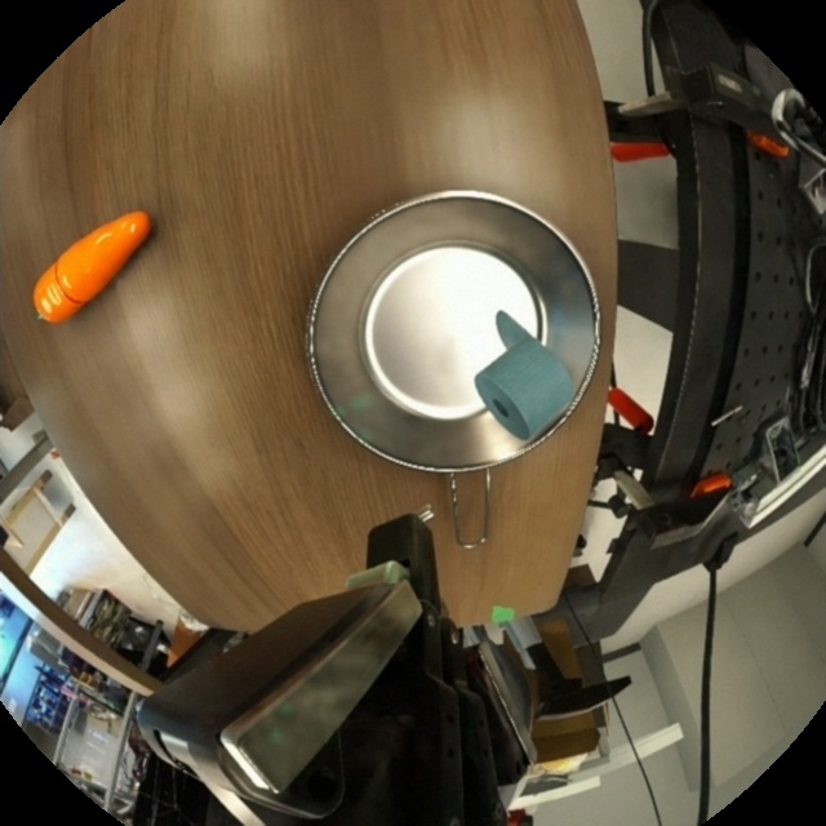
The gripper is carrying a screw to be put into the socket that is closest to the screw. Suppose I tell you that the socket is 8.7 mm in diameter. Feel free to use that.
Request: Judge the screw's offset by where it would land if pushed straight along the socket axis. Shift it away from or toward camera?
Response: Toward
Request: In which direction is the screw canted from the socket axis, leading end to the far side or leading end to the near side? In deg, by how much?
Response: Near side, 8 degrees
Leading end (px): (431, 510)
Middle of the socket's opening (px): (500, 408)
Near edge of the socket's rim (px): (503, 405)
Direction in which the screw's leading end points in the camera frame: [0.83, -0.56, -0.06]
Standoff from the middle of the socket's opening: 44.2 mm
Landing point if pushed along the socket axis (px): (519, 437)
